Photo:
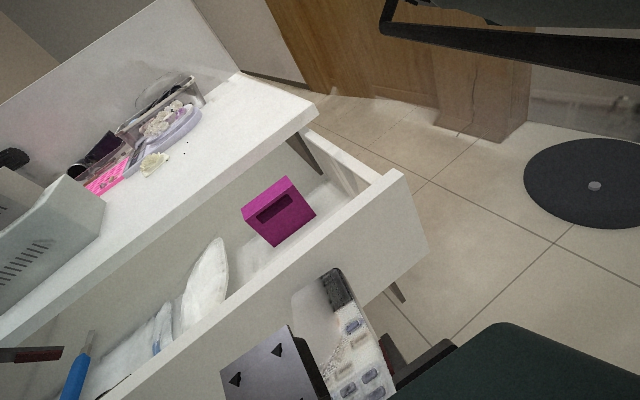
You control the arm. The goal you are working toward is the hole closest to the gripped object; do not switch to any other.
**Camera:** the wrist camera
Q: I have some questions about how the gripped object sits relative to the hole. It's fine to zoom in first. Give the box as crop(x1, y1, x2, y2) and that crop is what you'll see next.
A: crop(180, 30, 550, 400)
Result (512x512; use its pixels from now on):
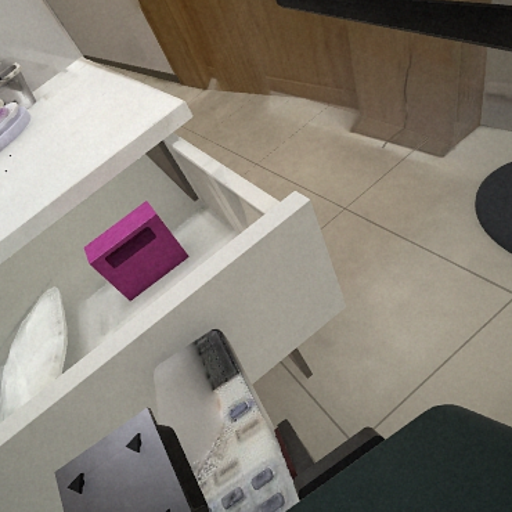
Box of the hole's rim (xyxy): [103, 225, 157, 269]
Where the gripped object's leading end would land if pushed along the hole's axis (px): [129, 239]
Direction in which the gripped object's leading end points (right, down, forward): [-0.20, -0.29, 0.94]
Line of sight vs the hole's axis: 36°
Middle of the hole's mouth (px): [131, 247]
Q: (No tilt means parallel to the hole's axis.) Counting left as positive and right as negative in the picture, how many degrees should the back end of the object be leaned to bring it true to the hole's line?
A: -7°
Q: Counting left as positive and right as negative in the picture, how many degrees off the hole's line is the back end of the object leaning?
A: 7°
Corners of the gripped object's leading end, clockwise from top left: [154, 365], [213, 326], [225, 342], [167, 380]
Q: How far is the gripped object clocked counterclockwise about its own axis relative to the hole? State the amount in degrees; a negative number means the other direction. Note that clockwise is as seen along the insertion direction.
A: -2
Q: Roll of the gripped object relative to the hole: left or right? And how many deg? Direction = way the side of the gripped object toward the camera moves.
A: 2° right
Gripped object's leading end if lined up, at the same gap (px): [190, 362]
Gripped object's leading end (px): [190, 353]
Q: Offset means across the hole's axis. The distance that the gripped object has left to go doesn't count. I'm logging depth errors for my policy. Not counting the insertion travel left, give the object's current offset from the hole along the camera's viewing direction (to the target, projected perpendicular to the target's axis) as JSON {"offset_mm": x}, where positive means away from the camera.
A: {"offset_mm": -9}
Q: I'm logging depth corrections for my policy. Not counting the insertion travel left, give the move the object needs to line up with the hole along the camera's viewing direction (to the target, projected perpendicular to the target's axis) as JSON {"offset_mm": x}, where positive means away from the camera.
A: {"offset_mm": 9}
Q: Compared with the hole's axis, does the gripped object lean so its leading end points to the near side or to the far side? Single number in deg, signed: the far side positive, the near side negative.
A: 18
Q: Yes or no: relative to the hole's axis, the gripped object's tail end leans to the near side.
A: Yes
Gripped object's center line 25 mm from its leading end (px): [198, 378]
